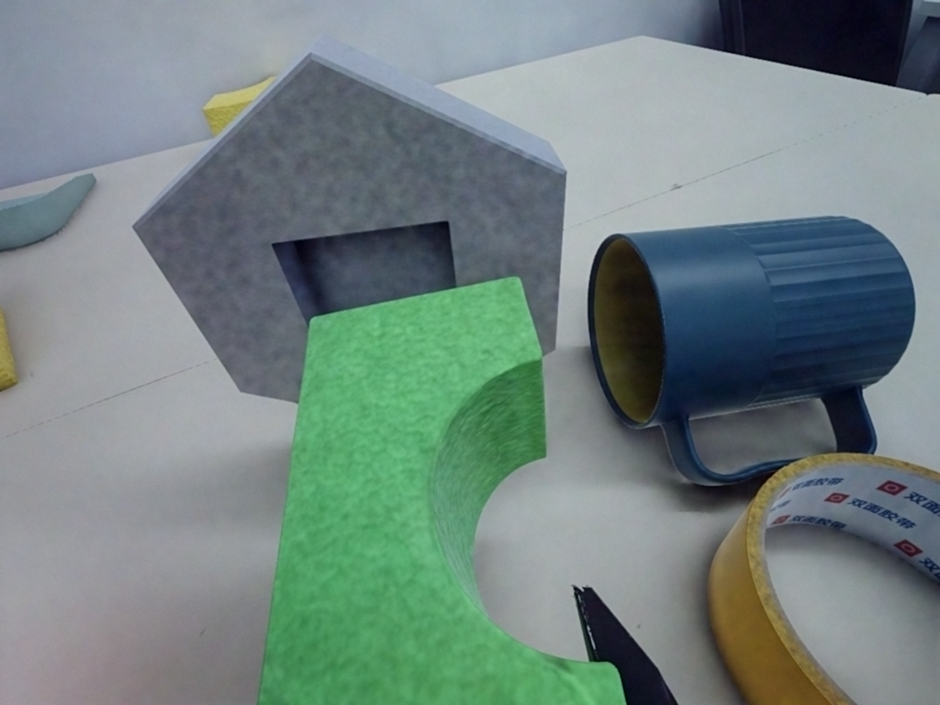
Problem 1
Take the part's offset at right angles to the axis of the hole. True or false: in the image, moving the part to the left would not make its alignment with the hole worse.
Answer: True

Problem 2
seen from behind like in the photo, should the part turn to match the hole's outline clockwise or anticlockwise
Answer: clockwise

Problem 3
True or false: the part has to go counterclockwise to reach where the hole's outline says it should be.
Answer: False.

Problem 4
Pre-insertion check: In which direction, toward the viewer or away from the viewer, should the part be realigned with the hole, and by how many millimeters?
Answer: Away from the viewer, 4.6 mm

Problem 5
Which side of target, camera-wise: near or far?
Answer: Near.

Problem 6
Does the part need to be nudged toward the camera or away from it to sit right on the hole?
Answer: Away from it

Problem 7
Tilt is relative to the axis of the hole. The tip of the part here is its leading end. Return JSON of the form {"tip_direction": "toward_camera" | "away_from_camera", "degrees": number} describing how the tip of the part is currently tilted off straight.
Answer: {"tip_direction": "toward_camera", "degrees": 8}

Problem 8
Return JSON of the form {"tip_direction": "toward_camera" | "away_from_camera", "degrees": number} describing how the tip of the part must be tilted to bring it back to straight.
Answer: {"tip_direction": "away_from_camera", "degrees": 8}
